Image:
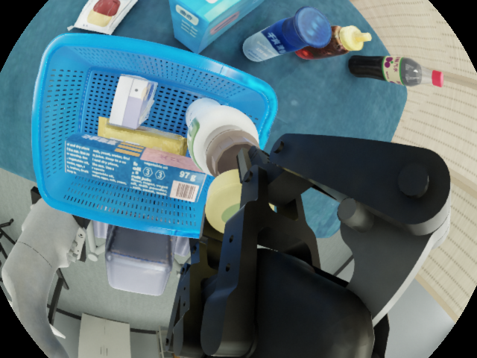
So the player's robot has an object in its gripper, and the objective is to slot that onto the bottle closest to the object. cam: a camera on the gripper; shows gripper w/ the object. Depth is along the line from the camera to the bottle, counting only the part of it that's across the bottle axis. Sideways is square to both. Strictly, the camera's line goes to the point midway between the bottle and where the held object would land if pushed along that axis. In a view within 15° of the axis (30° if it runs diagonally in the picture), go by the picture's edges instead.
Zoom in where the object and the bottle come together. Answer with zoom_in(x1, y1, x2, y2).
zoom_in(150, 110, 300, 260)
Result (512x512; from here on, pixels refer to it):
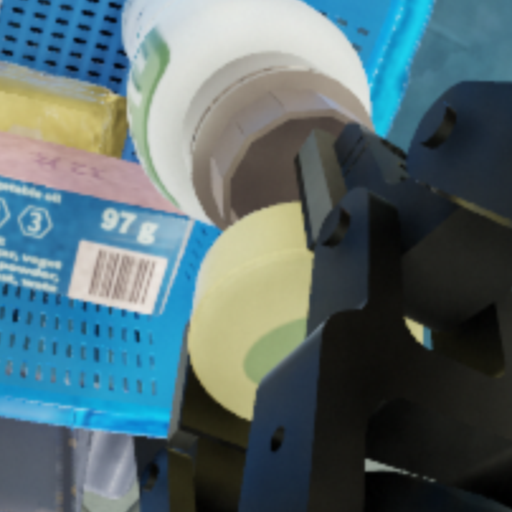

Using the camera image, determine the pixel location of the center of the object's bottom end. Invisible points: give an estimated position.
(301, 292)

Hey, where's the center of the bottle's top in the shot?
(307, 192)

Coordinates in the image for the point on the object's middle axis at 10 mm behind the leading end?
(304, 325)

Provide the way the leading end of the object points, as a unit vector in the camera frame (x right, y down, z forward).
[-0.06, -0.50, 0.86]

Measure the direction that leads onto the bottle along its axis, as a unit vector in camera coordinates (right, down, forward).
[-0.28, -0.47, 0.84]

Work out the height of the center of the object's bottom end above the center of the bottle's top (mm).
10.7 mm

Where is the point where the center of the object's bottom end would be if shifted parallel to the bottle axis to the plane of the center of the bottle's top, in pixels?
(286, 264)

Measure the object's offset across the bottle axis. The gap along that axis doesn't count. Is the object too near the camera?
No

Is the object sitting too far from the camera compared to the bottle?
Yes

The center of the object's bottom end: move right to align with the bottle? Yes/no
yes
